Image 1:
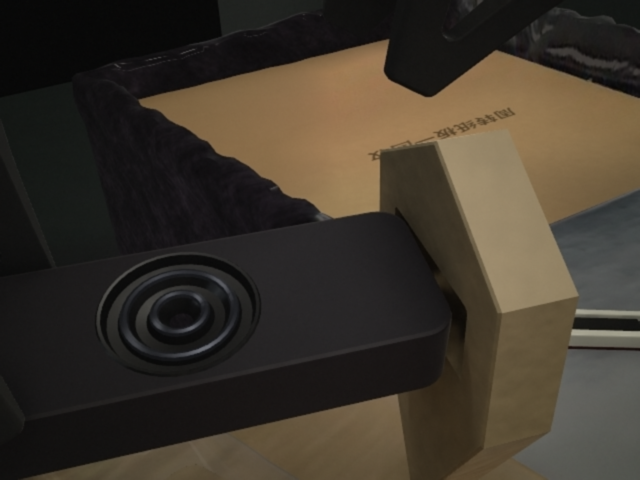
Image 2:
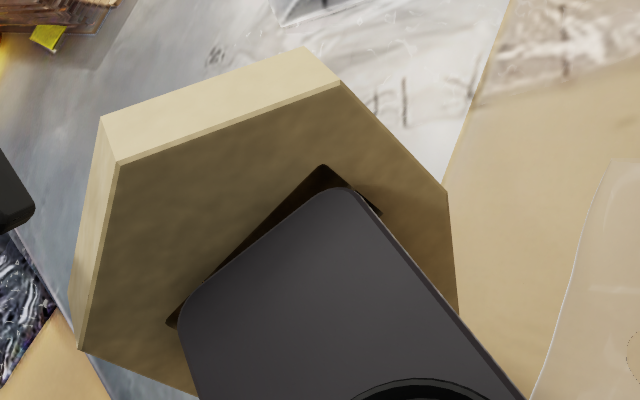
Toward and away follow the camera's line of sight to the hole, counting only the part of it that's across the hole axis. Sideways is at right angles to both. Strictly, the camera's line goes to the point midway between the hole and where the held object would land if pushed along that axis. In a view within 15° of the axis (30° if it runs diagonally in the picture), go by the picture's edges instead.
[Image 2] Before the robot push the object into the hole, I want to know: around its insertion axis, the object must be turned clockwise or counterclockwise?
Counterclockwise

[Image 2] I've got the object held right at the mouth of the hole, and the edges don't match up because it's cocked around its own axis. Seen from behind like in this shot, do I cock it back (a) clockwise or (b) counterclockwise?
b

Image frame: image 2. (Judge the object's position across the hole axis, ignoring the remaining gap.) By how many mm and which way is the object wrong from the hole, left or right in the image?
1 mm right

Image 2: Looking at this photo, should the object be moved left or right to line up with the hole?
It should be moved left.
